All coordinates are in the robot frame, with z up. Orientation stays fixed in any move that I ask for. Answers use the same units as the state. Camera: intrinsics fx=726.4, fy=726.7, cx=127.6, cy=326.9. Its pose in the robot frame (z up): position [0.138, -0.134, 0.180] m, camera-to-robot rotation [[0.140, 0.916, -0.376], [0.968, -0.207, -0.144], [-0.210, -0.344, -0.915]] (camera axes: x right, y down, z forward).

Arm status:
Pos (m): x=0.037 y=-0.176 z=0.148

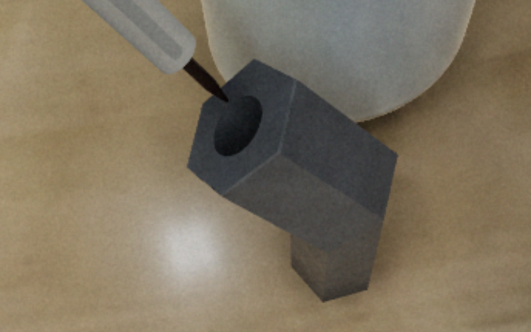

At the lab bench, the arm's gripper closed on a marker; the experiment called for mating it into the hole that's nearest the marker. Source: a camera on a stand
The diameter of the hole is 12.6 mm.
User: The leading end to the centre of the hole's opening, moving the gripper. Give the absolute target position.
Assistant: x=0.041 y=-0.175 z=0.145
